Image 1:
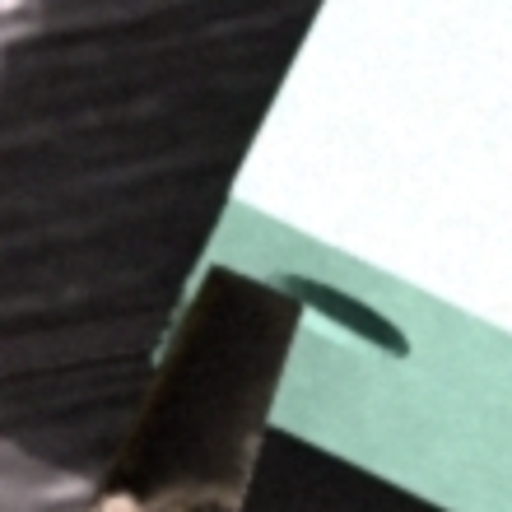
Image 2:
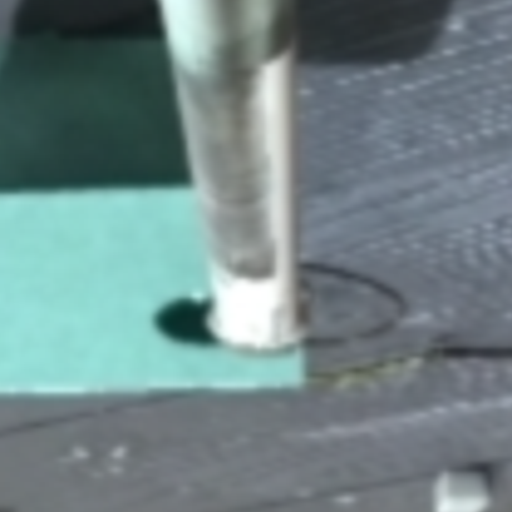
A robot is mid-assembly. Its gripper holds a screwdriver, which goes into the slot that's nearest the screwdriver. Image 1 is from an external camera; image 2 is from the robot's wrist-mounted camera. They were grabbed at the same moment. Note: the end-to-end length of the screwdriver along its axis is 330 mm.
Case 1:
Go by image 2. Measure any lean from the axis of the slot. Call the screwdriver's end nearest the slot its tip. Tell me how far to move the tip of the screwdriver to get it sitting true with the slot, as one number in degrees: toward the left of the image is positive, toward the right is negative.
3°
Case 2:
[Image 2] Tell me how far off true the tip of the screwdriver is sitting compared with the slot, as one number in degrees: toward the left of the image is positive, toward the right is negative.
-3°
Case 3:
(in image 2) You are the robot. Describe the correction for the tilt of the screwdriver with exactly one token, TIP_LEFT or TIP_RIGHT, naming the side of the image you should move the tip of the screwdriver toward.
TIP_LEFT
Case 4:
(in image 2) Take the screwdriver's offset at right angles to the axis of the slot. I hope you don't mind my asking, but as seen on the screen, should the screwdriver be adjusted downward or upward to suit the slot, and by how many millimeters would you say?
Upward, 3 mm
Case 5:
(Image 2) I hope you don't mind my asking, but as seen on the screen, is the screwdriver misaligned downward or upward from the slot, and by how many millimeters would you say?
Downward, 3 mm
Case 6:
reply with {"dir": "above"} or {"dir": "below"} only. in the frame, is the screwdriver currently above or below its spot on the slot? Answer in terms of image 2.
{"dir": "below"}
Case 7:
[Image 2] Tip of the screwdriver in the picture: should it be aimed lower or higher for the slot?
higher
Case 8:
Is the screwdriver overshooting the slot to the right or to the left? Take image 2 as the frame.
right
